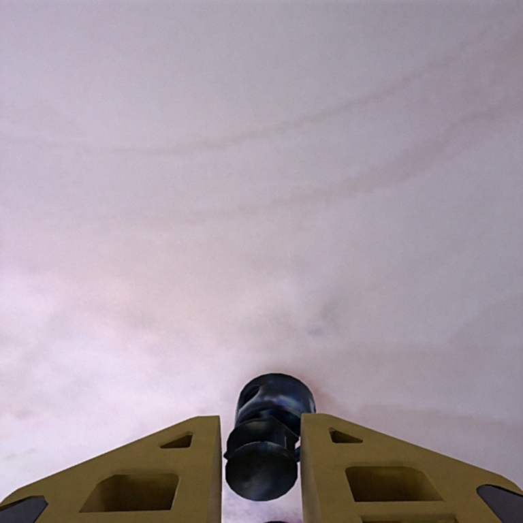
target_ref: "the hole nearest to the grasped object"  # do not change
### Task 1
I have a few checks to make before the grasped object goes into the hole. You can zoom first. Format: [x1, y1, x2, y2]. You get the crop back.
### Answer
[170, 350, 340, 520]
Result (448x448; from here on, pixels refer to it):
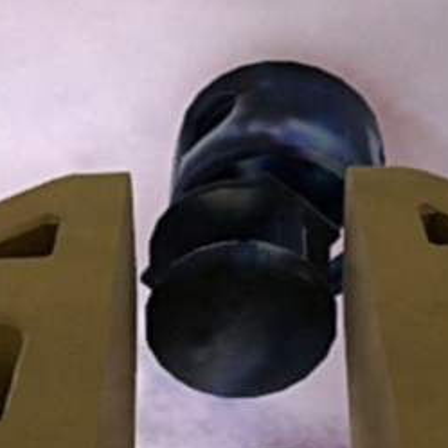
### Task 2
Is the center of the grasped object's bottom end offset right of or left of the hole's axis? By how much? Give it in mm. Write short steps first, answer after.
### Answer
Leading end at (239, 249), hole at (276, 230)
Gap along the axis ≈ 2.0 mm
Pushed straight in, it lands at (241, 229)
Its miss has a component of 35.1 px left
Scale that way ≈ 13.56 px/mm
Offset = 35.1 / 13.56 = 2.6 mm
Answer: 2.6 mm left
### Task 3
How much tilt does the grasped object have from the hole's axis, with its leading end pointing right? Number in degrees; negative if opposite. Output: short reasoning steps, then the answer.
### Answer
Leading end at (239, 249)
10 mm back along its center line: (242, 359)
If it were straight, that would be at (230, 360)
The difference has a component of 11.5 px right
At about 15.24 px/mm, that's 11.5 / 15.24 = 0.8 mm
Its tail end leans asin(0.8 / 10) = 5° that way, so its leading end points left
Answer: -5
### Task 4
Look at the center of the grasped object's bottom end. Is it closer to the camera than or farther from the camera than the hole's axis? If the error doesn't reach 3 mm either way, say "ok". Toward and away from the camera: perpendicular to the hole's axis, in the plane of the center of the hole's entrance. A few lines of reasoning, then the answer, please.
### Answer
Leading end at (239, 249), hole at (276, 230)
Gap along the axis ≈ 2.0 mm
Pushed straight in, it lands at (241, 229)
Its miss has a component of 1.8 px farther from the camera
Scale that way ≈ 10.43 px/mm
Offset = 1.8 / 10.43 = 0.2 mm
Answer: ok
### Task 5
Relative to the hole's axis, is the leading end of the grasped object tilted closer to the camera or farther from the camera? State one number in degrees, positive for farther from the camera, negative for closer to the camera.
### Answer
1
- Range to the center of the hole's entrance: 10.4 cm
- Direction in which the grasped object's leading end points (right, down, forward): [-0.02, -0.39, 0.92]
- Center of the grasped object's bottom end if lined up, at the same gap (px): (275, 250)
